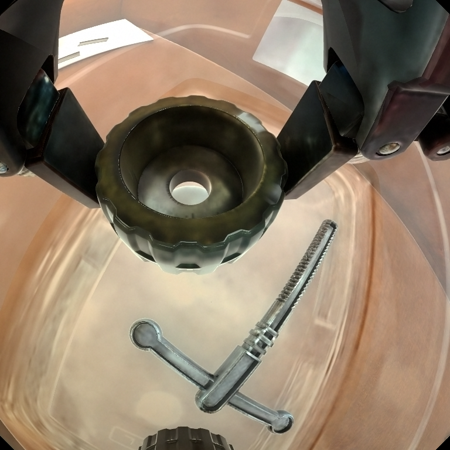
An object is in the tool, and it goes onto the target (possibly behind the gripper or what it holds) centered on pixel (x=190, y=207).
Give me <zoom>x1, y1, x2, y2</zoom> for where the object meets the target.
<zoom>60, 40, 300, 280</zoom>
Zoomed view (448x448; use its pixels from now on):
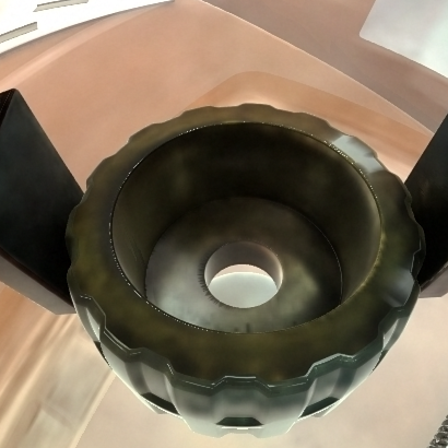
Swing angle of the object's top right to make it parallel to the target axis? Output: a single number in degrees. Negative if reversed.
-1
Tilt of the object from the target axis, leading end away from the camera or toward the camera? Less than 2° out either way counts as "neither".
neither
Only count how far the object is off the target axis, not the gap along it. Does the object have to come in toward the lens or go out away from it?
in
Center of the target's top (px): (243, 312)
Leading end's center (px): (242, 296)
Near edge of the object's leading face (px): (241, 440)
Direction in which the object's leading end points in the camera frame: [-0.17, 0.36, 0.92]
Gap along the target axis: 4.3 mm
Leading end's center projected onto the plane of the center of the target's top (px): (242, 305)
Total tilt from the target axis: 1°
